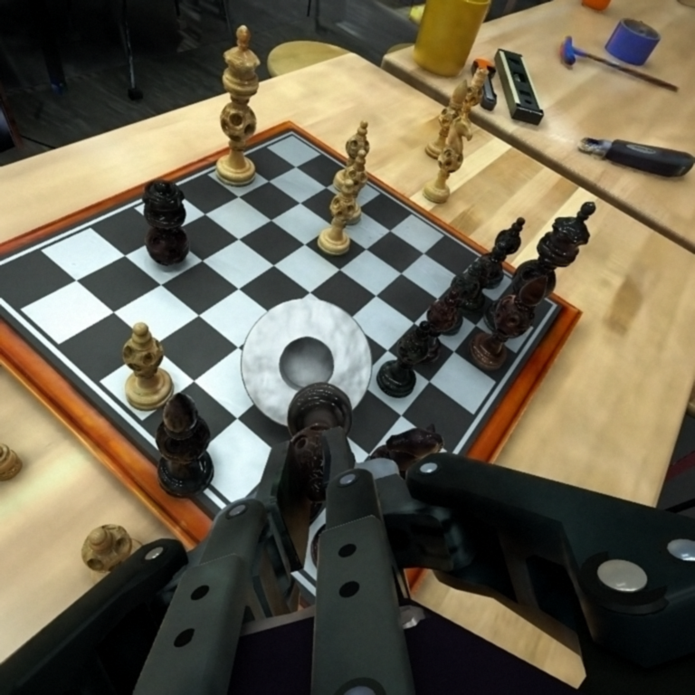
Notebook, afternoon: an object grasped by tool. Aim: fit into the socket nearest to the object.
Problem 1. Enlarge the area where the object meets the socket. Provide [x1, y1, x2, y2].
[110, 310, 380, 580]
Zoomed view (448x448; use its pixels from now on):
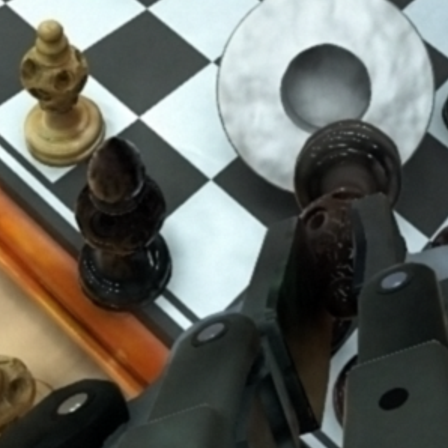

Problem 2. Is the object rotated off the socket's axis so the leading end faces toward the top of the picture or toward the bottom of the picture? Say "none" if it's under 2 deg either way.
Up

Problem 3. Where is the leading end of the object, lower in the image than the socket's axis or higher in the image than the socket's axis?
Lower

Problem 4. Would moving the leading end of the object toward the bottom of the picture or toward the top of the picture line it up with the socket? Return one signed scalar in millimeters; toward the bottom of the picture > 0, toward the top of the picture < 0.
-17.4

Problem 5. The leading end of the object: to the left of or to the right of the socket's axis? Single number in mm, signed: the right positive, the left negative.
8.7

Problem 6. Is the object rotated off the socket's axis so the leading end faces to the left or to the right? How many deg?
1 deg left
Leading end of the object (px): (349, 170)
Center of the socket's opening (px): (326, 90)
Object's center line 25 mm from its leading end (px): (348, 208)
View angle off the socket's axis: 5 deg
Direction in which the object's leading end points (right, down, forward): [-0.05, -0.21, 0.98]
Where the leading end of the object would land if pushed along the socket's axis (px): (352, 141)
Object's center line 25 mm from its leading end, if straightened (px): (347, 189)
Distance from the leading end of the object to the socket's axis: 19.5 mm
